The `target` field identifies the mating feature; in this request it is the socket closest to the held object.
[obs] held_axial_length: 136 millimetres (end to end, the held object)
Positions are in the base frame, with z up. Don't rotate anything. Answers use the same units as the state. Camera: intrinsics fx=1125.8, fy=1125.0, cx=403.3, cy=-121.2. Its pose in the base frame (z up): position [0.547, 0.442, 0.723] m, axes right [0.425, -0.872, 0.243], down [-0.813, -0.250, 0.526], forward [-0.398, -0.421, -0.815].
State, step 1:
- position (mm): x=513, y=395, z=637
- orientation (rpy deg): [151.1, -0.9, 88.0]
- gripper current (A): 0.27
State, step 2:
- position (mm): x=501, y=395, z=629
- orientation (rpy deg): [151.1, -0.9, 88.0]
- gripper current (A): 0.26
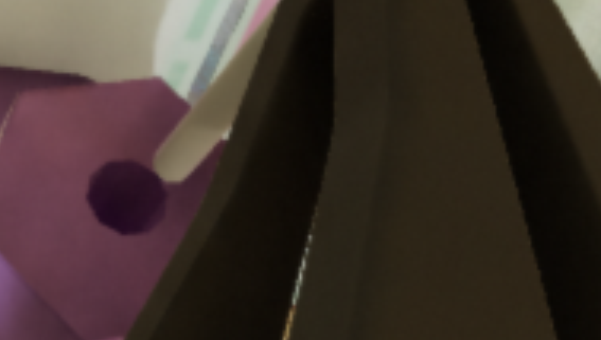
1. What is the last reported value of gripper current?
0.26 A
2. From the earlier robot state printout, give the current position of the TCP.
x=501, y=395, z=629
